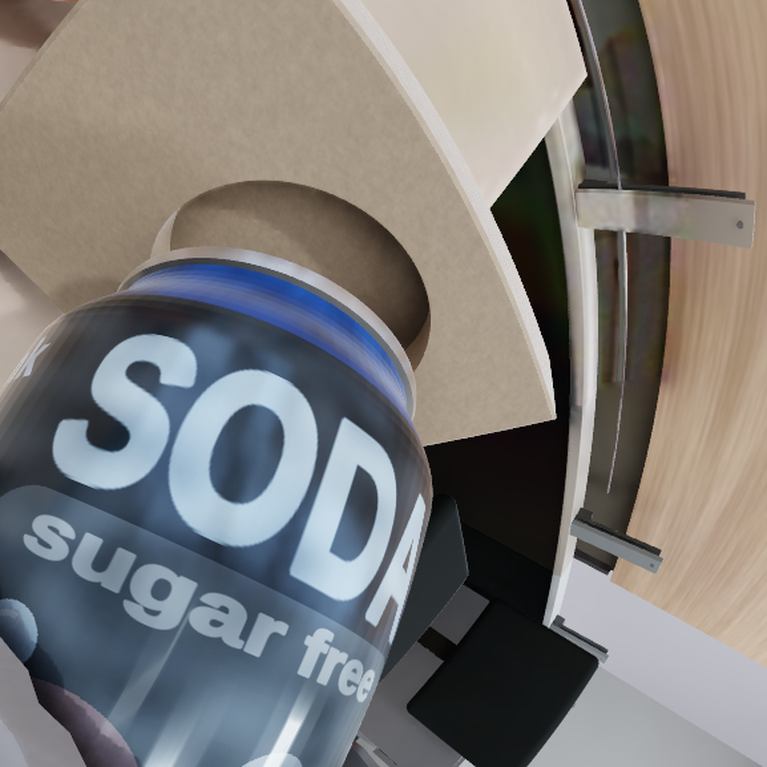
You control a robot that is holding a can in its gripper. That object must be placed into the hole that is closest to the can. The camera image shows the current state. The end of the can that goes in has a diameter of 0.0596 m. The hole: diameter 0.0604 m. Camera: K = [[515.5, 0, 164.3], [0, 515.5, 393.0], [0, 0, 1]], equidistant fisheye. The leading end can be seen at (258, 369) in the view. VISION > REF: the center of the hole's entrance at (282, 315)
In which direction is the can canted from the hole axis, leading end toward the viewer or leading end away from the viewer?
toward
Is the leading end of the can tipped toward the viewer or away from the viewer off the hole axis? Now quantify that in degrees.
8° toward
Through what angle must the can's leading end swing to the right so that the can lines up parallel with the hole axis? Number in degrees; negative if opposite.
-1
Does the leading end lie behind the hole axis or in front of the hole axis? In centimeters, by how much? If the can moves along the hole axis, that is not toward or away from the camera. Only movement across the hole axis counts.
0.53 cm in front
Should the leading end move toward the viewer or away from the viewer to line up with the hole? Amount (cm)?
0.53 cm away
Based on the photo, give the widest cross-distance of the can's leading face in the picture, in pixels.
318
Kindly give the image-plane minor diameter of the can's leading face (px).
184
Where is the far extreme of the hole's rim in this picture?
(248, 398)
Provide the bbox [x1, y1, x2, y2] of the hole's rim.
[148, 180, 429, 413]
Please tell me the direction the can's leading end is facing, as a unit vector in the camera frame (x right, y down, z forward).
[0.42, -0.79, 0.45]
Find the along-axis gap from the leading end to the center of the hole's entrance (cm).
2.08
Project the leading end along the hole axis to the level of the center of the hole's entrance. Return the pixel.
(288, 296)
